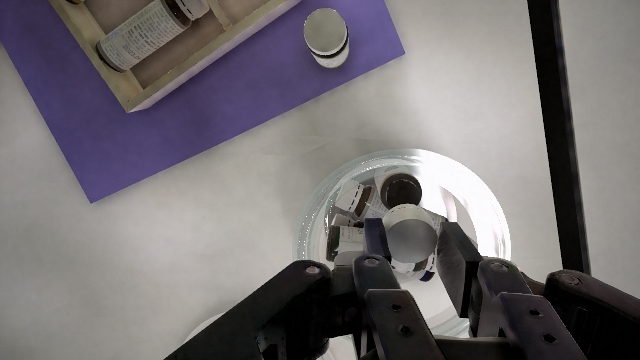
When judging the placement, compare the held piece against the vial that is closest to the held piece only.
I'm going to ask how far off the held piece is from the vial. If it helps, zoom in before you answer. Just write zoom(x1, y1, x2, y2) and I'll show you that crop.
zoom(350, 150, 460, 260)
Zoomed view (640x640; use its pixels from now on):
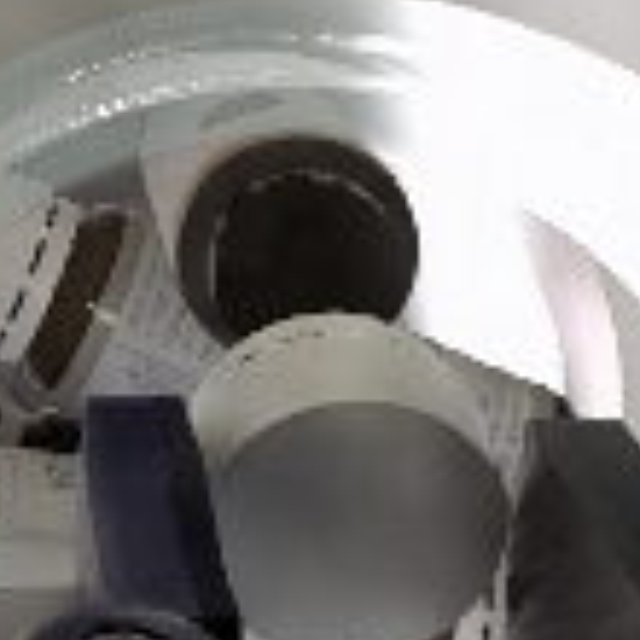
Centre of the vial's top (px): (309, 276)
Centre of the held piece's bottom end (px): (325, 437)
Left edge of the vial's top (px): (212, 274)
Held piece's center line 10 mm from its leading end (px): (345, 508)
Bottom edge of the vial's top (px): (306, 370)
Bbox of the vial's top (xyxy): [213, 183, 406, 368]
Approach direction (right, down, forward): [0.07, -0.19, 0.98]
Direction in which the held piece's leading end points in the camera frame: [0.06, -0.40, 0.92]
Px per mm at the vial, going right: 10.7
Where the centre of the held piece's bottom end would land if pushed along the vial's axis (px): (252, 277)
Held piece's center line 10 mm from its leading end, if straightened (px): (345, 480)
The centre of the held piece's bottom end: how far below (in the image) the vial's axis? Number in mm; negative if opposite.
0.3
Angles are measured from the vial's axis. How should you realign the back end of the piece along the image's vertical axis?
Tilt it up
